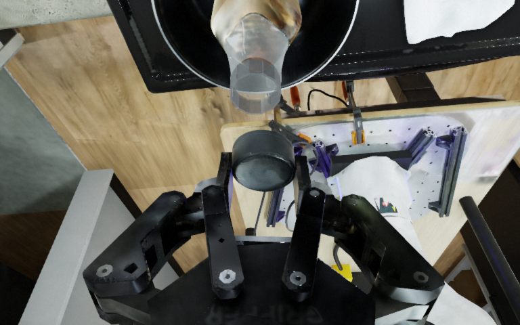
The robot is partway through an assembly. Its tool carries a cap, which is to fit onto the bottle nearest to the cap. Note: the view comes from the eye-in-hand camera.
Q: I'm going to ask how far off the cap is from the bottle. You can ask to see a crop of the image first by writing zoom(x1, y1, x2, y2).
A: zoom(150, 30, 330, 210)
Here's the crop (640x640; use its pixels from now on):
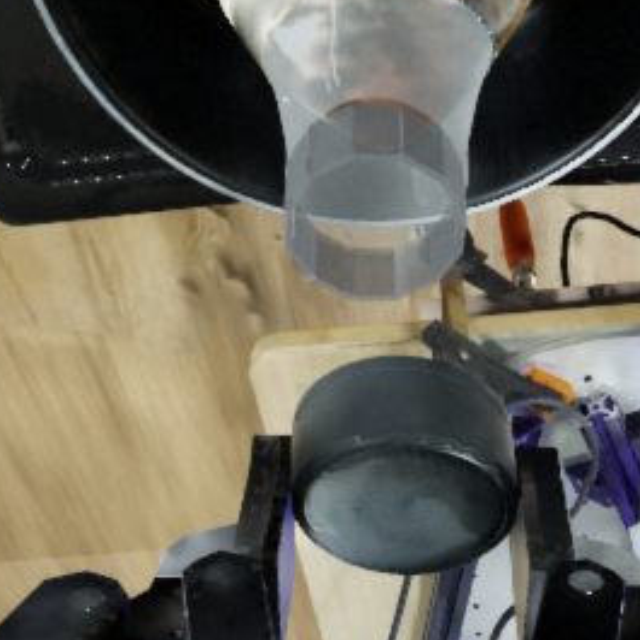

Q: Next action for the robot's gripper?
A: Shift the cap 4.4 mm to the left and 20.0 mm toward the viewer. Then slide it straight on.
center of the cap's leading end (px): (402, 430)
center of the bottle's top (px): (375, 231)
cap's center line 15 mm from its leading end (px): (403, 494)
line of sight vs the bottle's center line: 37°
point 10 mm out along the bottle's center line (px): (375, 265)
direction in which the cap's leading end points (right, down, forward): [-0.01, -0.76, 0.64]
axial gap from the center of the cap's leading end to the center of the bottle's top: 32.2 mm
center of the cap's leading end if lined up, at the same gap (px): (375, 349)
